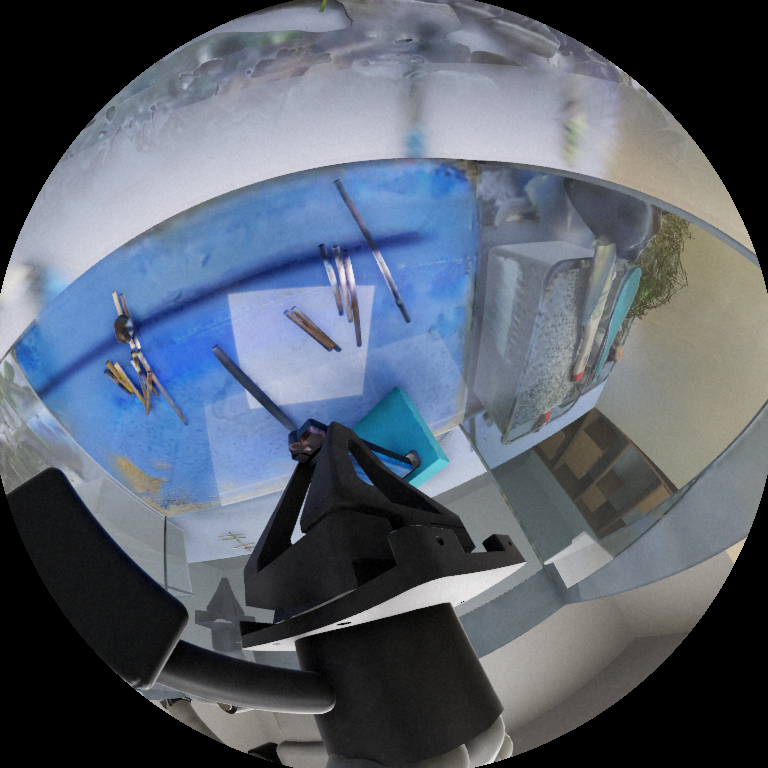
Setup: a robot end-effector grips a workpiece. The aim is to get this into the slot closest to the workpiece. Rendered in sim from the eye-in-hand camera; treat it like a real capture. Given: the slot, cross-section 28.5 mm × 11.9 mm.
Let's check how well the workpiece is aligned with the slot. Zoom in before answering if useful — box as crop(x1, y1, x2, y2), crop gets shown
crop(280, 390, 440, 550)
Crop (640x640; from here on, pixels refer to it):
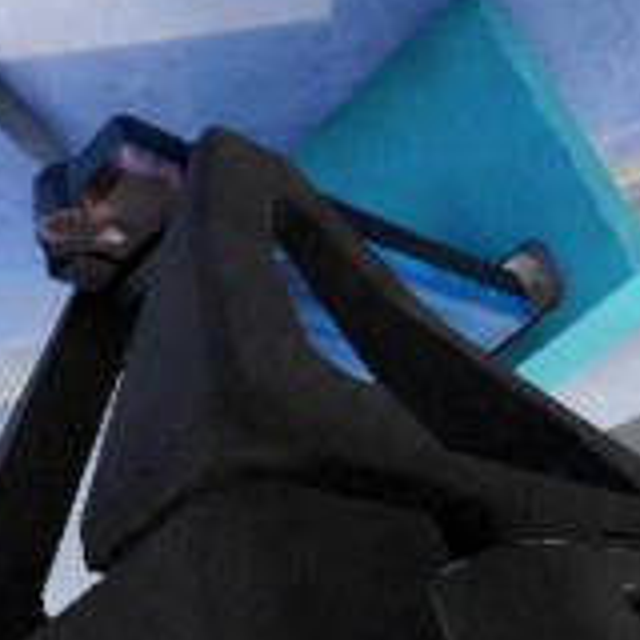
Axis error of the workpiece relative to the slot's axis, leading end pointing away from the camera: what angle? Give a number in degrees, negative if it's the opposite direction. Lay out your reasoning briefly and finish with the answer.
Leading end at x=477, y=336
50 mm back along its center line: x=262, y=264
If it were straight, that would be at x=270, y=276
The difference has a component of 11.7 px away from the camera
At about 4.43 px/mm, that's 11.7 / 4.43 = 2.6 mm
Its rear end leans asin(2.6 / 50) = 3° that way, so its leading end points toward the camera
Answer: -3
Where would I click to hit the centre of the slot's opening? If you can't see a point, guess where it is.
x=483, y=318
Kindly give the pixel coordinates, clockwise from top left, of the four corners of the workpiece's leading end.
x=417, y=355, x=521, y=270, x=542, y=314, x=434, y=400
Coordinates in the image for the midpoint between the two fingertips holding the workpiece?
x=182, y=215
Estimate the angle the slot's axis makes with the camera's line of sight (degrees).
38
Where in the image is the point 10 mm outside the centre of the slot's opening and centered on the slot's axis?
x=449, y=308
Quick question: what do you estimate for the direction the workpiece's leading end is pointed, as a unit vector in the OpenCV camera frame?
[0.67, 0.43, 0.61]
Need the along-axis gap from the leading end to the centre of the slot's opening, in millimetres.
0.8
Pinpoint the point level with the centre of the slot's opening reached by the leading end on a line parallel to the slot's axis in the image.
x=480, y=337
